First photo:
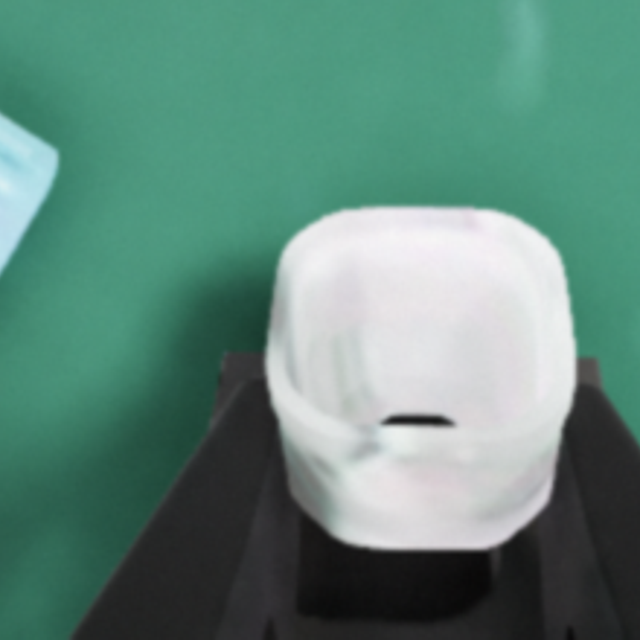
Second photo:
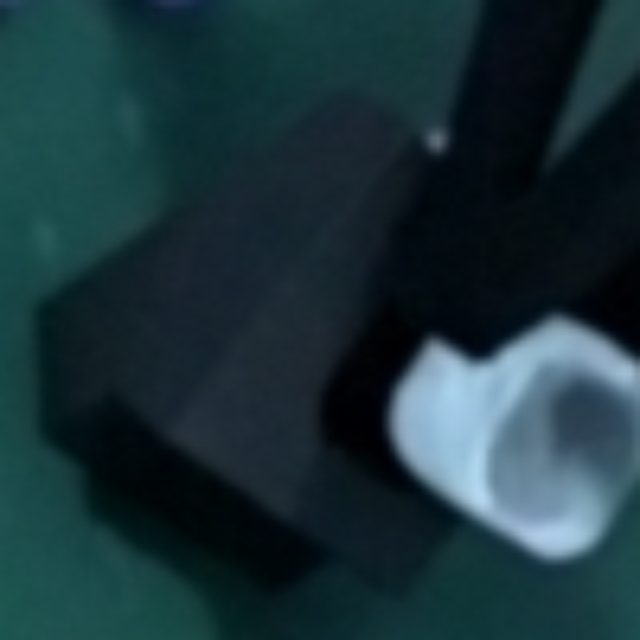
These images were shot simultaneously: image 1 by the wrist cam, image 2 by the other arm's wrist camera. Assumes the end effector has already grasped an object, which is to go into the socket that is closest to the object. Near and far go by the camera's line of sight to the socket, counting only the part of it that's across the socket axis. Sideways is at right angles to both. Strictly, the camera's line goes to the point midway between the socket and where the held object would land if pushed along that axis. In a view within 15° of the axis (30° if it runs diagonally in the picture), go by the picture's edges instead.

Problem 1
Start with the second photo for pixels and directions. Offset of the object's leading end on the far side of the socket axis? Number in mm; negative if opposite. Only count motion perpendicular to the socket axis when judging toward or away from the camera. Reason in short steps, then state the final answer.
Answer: The second photo: leading end at (469, 394), socket at (419, 389)
The first photo: leading end at (418, 451), socket at (377, 511)
Let g be the gap along the axis, d the offset away from the second photo's camera, and s the offset downward in the second photo
s ≈ -2.7 mm
In the second photo it looks 4.1 mm out along the axis: 0.63 g + 0.78 d + 0.01 s = 4.1
In the first photo it looks 3.2 mm across the axis (right is positive): -1.0 d + 0.06 s = 3.2
Solving: g = 10.7 mm, d = -3.4 mm
Final answer: -3.4
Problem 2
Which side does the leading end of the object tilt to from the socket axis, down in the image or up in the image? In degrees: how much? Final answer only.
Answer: Down, 8 degrees
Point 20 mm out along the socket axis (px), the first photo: (373, 339)
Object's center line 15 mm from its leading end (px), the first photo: (419, 326)
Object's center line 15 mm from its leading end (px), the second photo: (559, 439)
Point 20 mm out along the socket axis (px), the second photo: (519, 470)
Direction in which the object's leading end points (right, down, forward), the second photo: [-0.71, -0.34, 0.62]
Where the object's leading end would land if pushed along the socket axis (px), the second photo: (415, 351)
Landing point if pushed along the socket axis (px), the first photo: (417, 540)
